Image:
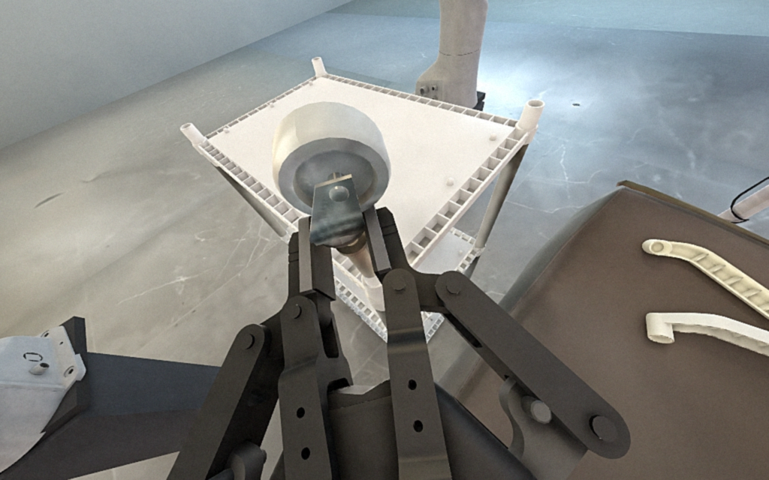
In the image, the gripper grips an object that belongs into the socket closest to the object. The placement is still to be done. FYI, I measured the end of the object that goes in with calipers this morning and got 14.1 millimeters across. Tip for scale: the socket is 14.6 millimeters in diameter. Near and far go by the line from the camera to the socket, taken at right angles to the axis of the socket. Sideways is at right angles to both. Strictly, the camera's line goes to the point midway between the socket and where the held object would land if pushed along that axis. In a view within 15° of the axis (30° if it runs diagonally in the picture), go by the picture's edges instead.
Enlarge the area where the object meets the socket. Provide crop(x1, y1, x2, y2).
crop(300, 220, 400, 320)
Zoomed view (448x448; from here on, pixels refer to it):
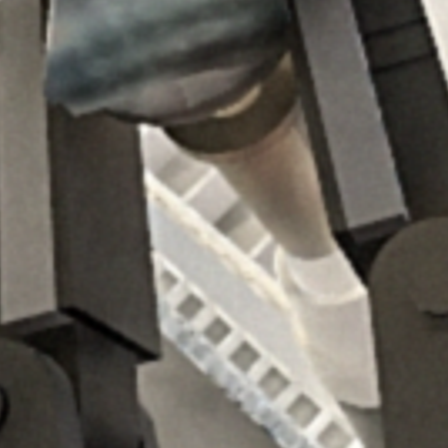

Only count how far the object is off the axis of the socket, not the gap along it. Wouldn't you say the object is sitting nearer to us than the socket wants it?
No

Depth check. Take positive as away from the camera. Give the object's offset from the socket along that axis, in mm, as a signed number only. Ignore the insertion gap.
+3.8

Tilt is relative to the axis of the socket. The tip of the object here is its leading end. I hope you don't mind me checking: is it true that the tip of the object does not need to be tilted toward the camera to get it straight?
No

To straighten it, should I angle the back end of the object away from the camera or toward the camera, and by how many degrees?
Away from the camera, 7 degrees

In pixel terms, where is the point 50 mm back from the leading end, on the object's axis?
(243, 91)

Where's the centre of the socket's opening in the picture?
(332, 251)

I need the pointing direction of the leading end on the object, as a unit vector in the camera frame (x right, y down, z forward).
[0.13, 0.45, 0.88]

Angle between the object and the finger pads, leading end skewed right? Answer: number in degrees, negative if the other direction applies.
-2

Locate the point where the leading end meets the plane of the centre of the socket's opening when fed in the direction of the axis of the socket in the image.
(320, 234)

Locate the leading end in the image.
(317, 226)

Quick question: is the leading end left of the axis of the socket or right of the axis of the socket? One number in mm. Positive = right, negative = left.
-0.6
